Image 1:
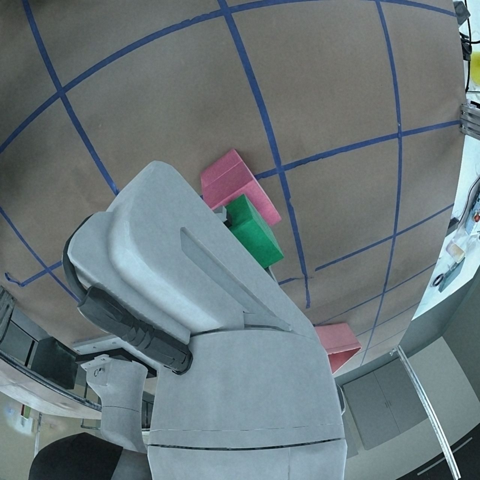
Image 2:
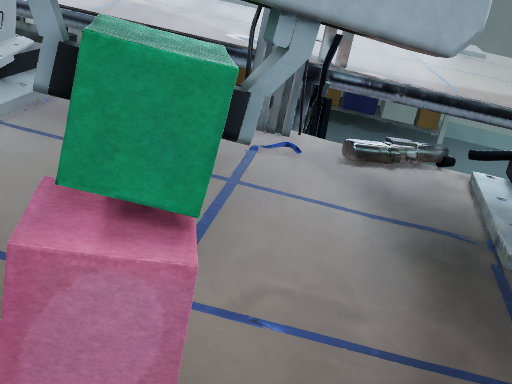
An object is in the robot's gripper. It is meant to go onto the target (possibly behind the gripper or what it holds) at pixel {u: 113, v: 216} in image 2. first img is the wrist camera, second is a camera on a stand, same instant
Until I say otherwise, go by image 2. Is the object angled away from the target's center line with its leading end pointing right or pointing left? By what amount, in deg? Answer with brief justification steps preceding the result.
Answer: Leading end at [132, 175]
50 mm back along its center line: [169, 37]
If it were straight, that would be at [153, 33]
The difference has a component of 16.3 px right
At about 3.08 px/mm, that's 16.3 / 3.08 = 5.3 mm
Its tail end leans asin(5.3 / 50) = 6° that way, so its leading end points left
Answer: Left, 6°

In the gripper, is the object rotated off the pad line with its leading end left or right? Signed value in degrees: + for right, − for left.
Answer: -1

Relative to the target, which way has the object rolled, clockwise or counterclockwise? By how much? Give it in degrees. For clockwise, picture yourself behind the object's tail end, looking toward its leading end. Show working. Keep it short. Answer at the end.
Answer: Across its leading end, its midline runs from [65, 158] to [196, 191]
Matched to the target, that would run from [65, 158] to [196, 192]
So it's rolled about 1° counterclockwise
Answer: Counterclockwise, 1°

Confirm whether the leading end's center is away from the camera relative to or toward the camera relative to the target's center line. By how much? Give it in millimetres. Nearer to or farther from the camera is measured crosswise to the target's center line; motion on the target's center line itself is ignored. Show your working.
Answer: Image 2: leading end at [132, 175], target at [113, 216]
Image 1: leading end at [236, 226], target at [244, 216]
Let g be the gap along the axis, d the offset away from image 2's camera, and s the offset to the right in image 2
s ≈ 4.2 mm
In image 2 it looks 15.0 mm out along the axis: 0.92 g + 0.39 d = 15.0
In image 1 it looks -10.9 mm across the axis (right is positive): -0.95 d - 0.31 s = -10.9
Solving: g = 12.0 mm, d = 10.1 mm
Answer: Away, 10.1 mm

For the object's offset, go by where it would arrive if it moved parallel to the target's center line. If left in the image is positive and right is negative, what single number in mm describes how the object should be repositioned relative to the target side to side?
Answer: +4.2 mm

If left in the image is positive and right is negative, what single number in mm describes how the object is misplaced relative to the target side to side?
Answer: -4.2 mm
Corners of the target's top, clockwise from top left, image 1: [203, 213], [254, 178], [282, 219], [236, 248]
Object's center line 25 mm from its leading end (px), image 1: [238, 239]
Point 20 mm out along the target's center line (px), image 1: [248, 227]
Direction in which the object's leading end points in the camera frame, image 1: [-0.09, -0.53, 0.84]
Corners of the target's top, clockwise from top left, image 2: [42, 174], [196, 197], [200, 266], [6, 240]
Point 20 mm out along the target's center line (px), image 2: [121, 161]
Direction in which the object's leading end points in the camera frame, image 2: [-0.30, 0.91, 0.30]
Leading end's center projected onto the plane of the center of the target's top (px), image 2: [127, 206]
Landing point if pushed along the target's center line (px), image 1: [234, 219]

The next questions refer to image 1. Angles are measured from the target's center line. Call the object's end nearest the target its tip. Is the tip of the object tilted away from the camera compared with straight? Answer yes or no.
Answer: yes

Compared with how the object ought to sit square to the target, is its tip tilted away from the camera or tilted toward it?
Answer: Away from the camera

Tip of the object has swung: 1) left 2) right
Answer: 2

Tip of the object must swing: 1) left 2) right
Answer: 1
